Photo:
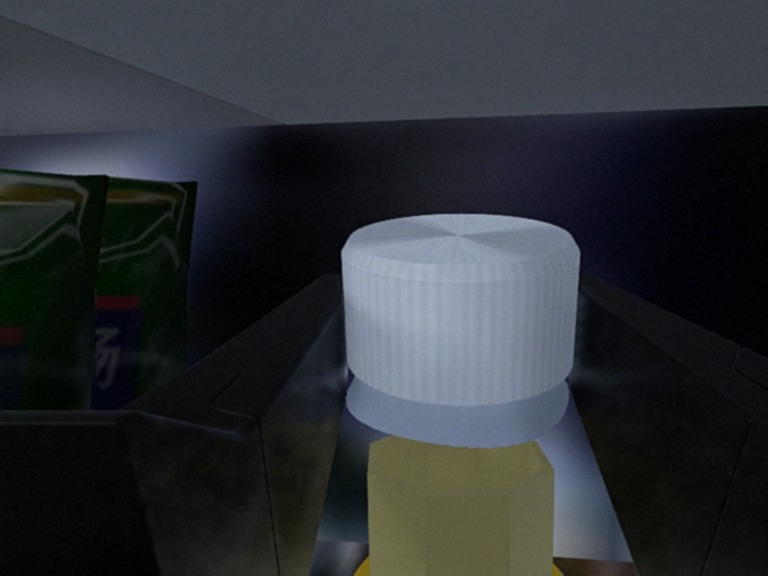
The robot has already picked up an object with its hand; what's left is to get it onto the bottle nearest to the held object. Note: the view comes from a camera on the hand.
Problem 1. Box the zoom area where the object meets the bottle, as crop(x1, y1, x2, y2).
crop(270, 140, 670, 540)
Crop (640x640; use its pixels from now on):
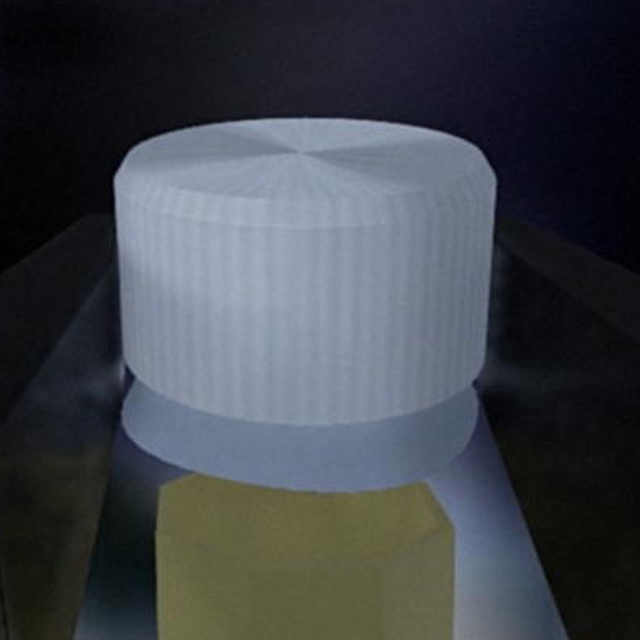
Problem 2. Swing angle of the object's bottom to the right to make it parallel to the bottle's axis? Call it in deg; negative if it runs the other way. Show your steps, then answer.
Bottom at (299,397)
20 mm back along its center line: (301,215)
If it were straight, that would be at (299,208)
The difference has a component of 1.6 px to the right
At about 9.94 px/mm, that's 1.6 / 9.94 = 0.2 mm
Its back end leans asin(0.2 / 20) = 1° that way, so its bottom points to the left
Final answer: 1
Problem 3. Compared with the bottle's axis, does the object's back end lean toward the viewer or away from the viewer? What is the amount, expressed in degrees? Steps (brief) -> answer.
If it were straight, the object would be seen about 74° from end-on
It's seen about 63° from end-on
Its back end leans 74 - 63 = 11° toward the viewer, so its bottom points away from the viewer
Final answer: Toward, 11°
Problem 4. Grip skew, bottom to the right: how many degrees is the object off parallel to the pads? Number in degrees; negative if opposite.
1
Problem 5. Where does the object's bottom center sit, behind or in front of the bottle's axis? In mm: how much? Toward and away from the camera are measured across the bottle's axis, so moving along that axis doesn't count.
Behind, 3.6 mm
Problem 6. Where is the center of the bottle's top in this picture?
(299,504)
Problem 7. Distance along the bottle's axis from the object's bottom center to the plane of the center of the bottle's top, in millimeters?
10.4 mm
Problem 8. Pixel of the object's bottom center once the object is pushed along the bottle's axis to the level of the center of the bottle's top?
(300,491)
